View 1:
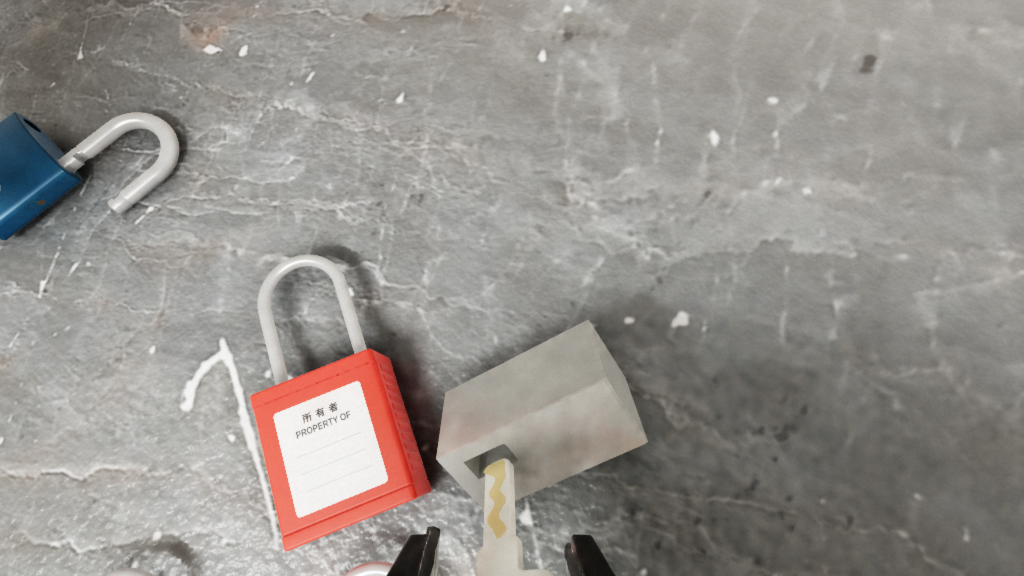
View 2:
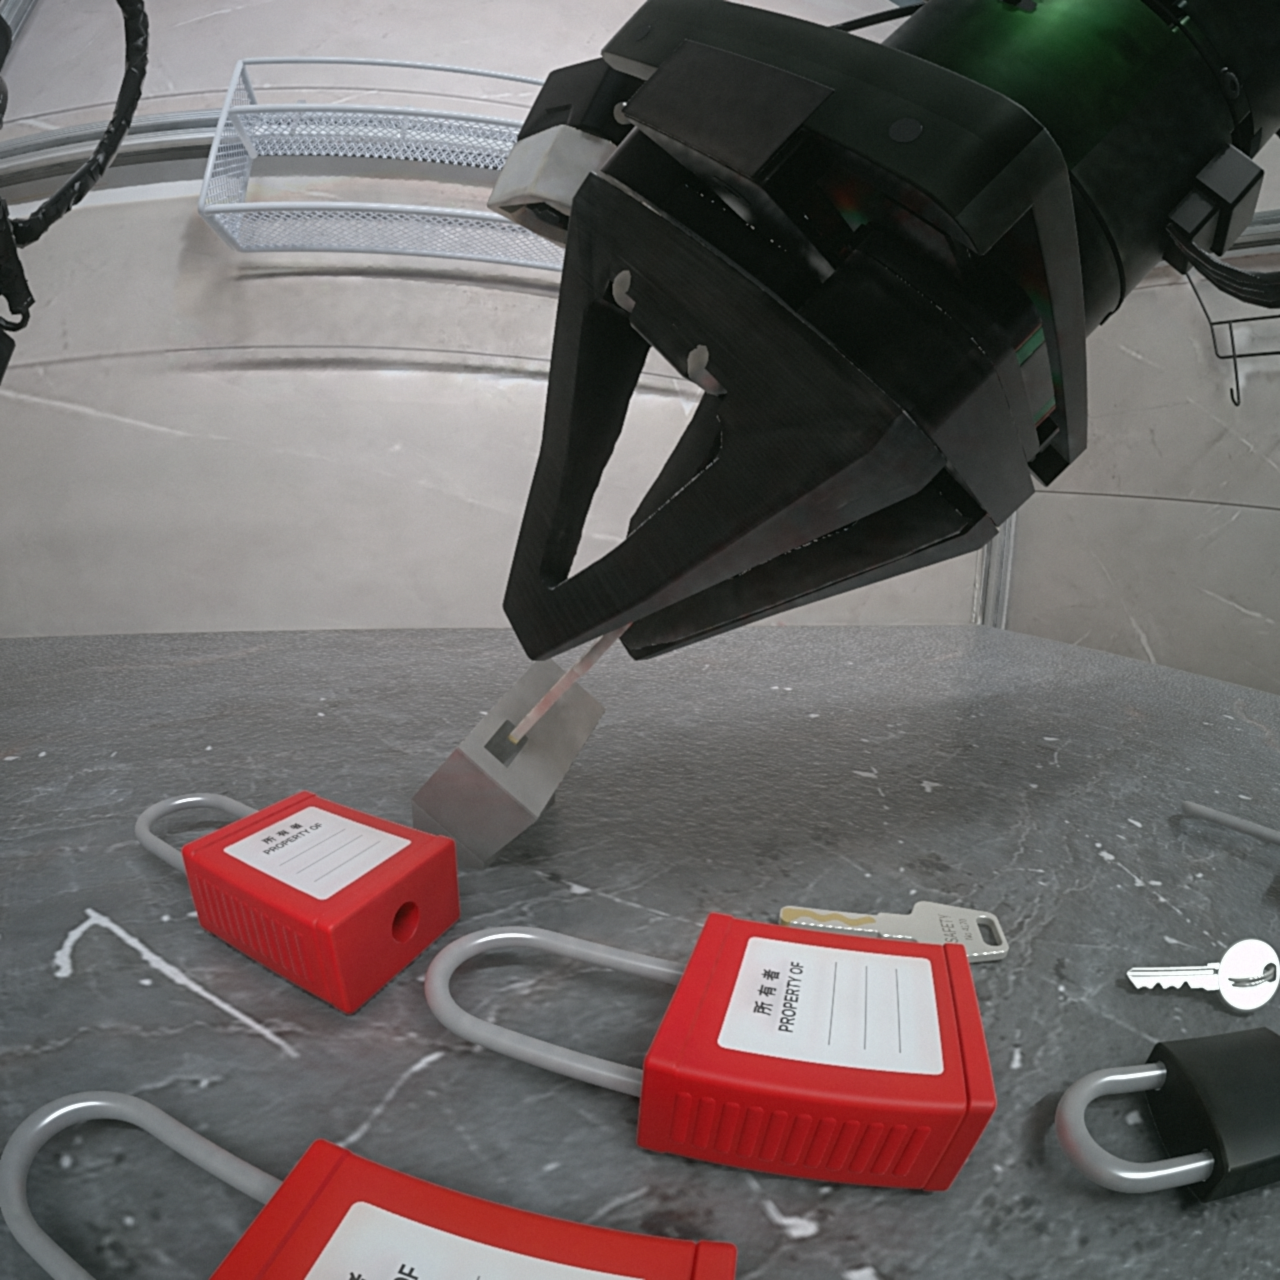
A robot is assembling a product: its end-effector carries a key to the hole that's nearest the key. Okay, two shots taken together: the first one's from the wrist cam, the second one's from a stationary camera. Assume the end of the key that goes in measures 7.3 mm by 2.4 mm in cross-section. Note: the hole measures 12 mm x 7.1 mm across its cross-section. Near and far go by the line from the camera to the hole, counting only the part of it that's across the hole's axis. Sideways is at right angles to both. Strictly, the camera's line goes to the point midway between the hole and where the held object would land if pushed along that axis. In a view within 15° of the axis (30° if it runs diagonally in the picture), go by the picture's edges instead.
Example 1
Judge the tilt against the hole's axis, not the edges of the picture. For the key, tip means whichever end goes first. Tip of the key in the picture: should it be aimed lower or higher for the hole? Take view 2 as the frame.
higher
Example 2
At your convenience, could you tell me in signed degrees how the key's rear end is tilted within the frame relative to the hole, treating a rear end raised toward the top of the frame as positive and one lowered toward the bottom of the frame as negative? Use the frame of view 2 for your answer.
+2°
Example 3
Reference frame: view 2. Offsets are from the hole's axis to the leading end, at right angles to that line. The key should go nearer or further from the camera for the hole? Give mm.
Nearer, 1.9 mm.
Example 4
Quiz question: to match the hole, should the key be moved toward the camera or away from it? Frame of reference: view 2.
Toward it
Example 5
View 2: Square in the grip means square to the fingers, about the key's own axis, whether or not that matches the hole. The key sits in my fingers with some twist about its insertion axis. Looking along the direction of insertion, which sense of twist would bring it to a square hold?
Clockwise
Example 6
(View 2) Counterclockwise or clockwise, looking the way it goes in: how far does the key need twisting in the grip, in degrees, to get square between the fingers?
clockwise, 31 degrees
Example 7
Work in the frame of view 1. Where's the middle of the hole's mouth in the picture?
(491, 461)
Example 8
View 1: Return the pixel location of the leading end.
(498, 463)
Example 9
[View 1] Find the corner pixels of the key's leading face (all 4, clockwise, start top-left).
(484, 466), (508, 455), (513, 461), (489, 472)
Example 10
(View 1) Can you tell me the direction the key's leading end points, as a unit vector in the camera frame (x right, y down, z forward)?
[-0.02, -0.44, 0.90]
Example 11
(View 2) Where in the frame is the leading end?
(514, 736)
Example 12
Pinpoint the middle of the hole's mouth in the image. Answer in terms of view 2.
(507, 742)
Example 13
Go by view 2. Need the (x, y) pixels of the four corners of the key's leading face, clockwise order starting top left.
(517, 725), (525, 731), (512, 747), (504, 740)
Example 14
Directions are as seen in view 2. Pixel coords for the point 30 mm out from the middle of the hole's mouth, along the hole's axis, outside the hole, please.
(582, 667)
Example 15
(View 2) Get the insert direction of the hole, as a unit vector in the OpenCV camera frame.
[-0.63, 0.60, 0.50]
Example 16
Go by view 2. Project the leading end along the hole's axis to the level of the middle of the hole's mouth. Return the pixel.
(512, 739)
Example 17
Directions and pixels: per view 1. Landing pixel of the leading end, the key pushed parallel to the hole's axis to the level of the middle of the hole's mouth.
(498, 459)
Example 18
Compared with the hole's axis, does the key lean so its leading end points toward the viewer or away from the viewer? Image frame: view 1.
Away
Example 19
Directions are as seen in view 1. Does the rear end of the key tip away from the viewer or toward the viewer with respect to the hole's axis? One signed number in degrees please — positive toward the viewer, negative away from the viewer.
2
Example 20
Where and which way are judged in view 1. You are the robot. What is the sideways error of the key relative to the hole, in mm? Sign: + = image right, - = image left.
+1.8 mm
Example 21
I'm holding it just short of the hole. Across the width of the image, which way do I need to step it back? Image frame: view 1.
To the left.
